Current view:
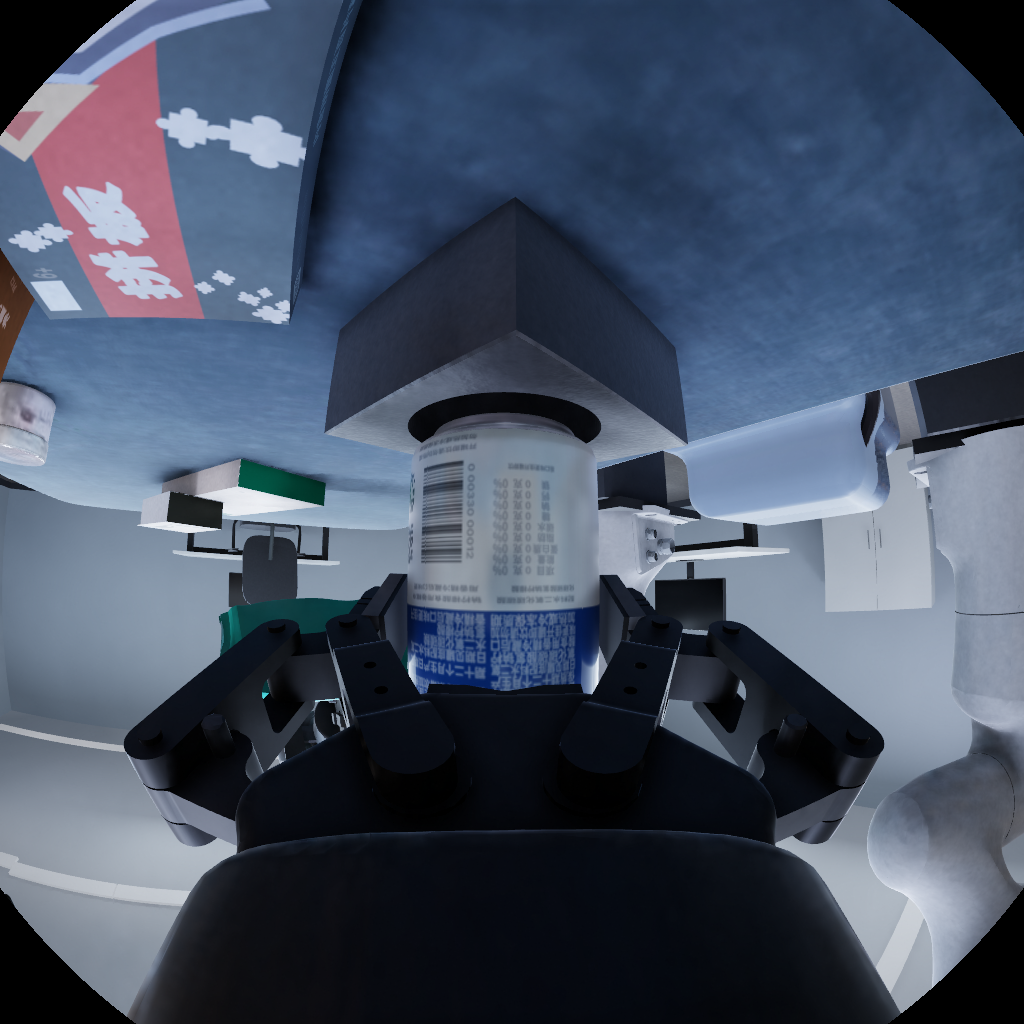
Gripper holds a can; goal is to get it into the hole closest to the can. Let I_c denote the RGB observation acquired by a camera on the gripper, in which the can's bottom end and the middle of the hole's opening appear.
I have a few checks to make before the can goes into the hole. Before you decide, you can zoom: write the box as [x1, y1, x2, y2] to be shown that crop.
[290, 330, 810, 850]
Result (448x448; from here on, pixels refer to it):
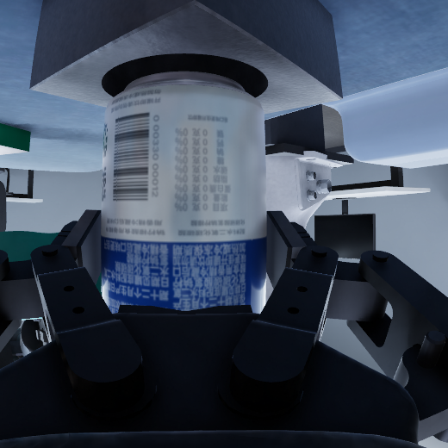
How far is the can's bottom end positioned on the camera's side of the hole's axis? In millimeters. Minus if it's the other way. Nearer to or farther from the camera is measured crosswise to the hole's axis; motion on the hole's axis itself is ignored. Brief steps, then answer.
Leading end at [184, 92], hole at [184, 87]
Gap along the axis ≈ 1.0 mm
Pushed straight in, it lands at [184, 89]
Its miss has a component of 2.2 px away from the camera
Scale that way ≈ 0.8 px/mm
Offset = 2.2 / 0.8 = 2.8 mm
Answer: -2.8
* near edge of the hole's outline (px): [184, 53]
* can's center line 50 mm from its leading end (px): [183, 215]
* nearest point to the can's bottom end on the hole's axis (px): [184, 89]
